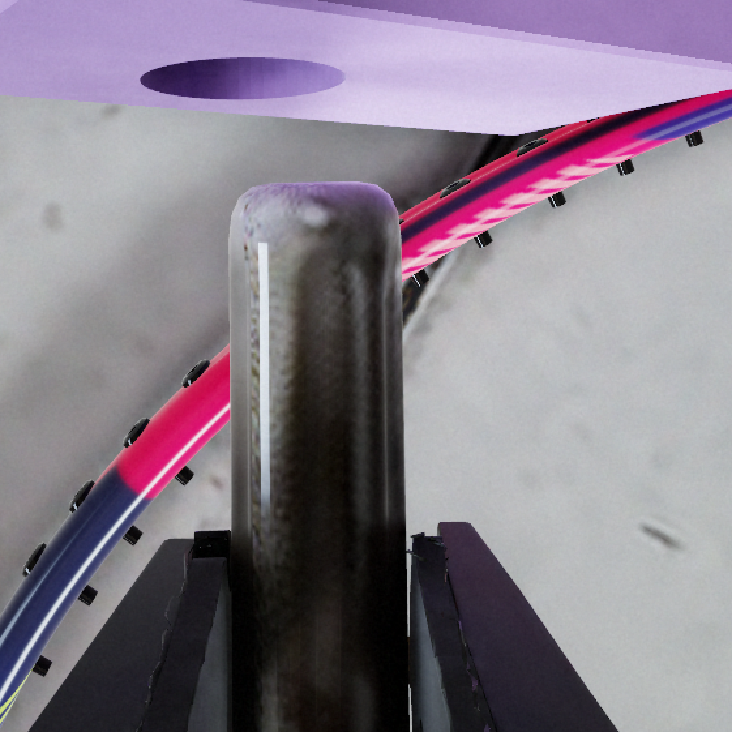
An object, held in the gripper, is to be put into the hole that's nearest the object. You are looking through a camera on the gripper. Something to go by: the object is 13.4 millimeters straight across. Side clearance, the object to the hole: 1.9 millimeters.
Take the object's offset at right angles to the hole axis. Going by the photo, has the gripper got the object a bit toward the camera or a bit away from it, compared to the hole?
A bit toward the camera, 5 mm.
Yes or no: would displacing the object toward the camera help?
No
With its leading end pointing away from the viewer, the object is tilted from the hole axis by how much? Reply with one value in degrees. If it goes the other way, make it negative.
-7
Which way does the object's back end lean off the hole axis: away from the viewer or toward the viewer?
Away
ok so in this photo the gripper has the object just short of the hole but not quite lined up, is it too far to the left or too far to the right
too far to the right
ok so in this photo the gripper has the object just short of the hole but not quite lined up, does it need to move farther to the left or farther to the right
farther to the left
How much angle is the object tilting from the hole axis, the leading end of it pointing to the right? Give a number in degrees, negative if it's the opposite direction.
+1
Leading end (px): x=314, y=182
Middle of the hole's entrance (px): x=244, y=80
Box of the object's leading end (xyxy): [236, 181, 392, 184]
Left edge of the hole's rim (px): x=140, y=82
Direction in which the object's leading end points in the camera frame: [-0.02, -1.00, 0.07]
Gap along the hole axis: 9 mm
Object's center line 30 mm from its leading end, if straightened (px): x=326, y=590
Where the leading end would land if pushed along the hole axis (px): x=311, y=66
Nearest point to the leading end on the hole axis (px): x=245, y=191
